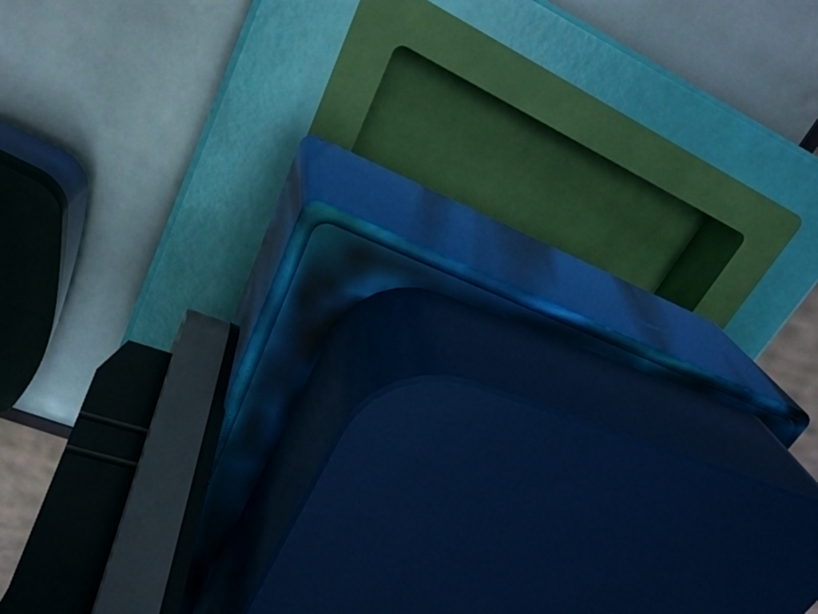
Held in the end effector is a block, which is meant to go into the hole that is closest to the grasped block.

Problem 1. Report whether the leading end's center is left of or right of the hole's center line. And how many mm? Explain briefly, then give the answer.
Leading end at (428, 415), hole at (487, 310)
Gap along the axis ≈ 27.6 mm
Pushed straight in, it lands at (414, 330)
Its miss has a component of 75.8 px left
Scale that way ≈ 5.41 px/mm
Offset = 75.8 / 5.41 = 14.0 mm
So: 14.0 mm left
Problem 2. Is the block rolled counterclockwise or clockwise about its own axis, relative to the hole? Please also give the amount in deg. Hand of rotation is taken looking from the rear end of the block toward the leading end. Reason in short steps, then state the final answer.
Across its leading end, its midline runs from (213, 344) to (605, 474)
Matched to the hole, that would run from (214, 342) to (604, 475)
So it's rolled about 1° counterclockwise
So: 1 degree counterclockwise
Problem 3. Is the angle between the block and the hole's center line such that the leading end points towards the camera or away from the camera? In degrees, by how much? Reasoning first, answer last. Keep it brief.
If it were straight, the block would be seen about 35° from end-on
It's seen about 38° from end-on
Its rear end leans 38 - 35 = 3° away from the camera, so its leading end points towards the camera
So: 3 degrees towards
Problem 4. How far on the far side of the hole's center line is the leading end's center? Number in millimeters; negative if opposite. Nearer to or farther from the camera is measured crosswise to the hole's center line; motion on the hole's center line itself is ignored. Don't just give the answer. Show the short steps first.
Leading end at (428, 415), hole at (487, 310)
Gap along the axis ≈ 27.6 mm
Pushed straight in, it lands at (414, 330)
Its miss has a component of 1.1 px away from the camera
Scale that way ≈ 4.78 px/mm
Offset = 1.1 / 4.78 = 0.2 mm
So: 0.2
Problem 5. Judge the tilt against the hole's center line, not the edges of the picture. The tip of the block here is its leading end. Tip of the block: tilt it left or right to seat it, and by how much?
Right by 3°
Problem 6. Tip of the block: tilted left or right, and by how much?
Left by 3°
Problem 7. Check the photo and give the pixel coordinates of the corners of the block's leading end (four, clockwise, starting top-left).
(307, 130), (724, 315), (510, 604), (141, 513)
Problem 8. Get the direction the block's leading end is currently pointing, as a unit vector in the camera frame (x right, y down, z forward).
[-0.14, -0.47, 0.87]
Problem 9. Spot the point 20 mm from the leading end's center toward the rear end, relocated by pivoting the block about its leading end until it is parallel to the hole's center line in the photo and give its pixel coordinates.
(443, 505)
